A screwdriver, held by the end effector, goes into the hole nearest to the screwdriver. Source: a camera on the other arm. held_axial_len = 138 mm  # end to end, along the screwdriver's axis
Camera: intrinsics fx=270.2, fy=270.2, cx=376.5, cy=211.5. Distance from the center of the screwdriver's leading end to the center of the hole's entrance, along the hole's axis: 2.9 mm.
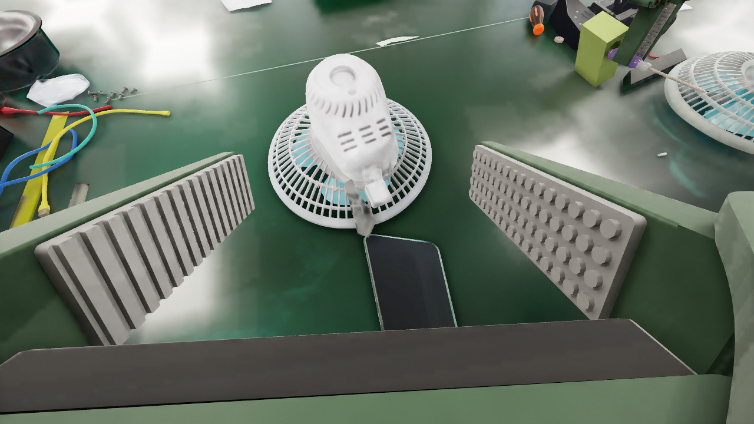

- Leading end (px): (611, 52)
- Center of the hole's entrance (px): (615, 46)
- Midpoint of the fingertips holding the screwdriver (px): (628, 58)
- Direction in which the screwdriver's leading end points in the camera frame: [-0.30, -0.72, 0.63]
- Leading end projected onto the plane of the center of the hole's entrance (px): (609, 51)
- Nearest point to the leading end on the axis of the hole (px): (616, 47)
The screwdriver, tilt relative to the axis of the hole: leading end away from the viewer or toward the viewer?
Away
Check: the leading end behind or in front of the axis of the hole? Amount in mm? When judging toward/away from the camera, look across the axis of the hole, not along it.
Unclear from this view: probably between 8.0 mm in front and 5.0 mm behind. A closer look or another angle would help.
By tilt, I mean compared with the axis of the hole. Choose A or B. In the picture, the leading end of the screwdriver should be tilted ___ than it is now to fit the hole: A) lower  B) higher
B
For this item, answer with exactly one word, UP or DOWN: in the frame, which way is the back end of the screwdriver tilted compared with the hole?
UP
